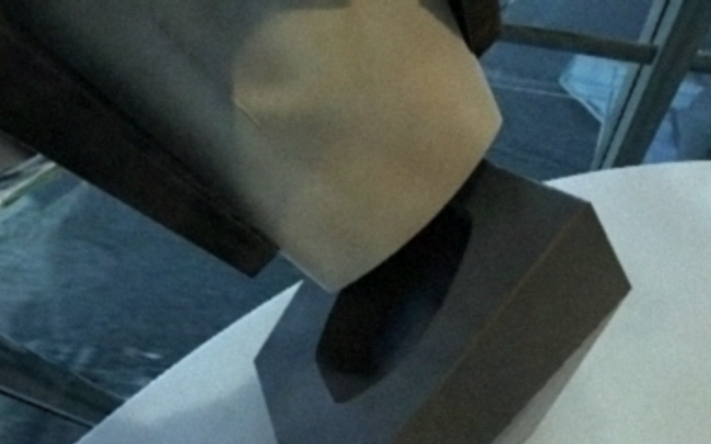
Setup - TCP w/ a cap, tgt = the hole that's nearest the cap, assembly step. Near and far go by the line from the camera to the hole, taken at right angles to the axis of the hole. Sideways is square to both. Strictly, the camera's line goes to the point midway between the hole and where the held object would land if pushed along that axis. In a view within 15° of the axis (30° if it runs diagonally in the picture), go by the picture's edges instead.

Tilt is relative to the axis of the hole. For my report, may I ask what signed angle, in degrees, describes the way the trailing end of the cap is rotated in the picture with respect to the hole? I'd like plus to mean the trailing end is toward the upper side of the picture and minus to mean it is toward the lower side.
+13°
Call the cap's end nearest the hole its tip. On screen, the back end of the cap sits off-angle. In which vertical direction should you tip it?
Down
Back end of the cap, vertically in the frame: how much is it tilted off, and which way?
13°, up
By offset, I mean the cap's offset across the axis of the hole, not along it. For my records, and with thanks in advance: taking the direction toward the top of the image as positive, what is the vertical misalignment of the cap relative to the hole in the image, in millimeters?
+18 mm
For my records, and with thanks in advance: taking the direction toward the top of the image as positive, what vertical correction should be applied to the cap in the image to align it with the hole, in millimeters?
-18 mm
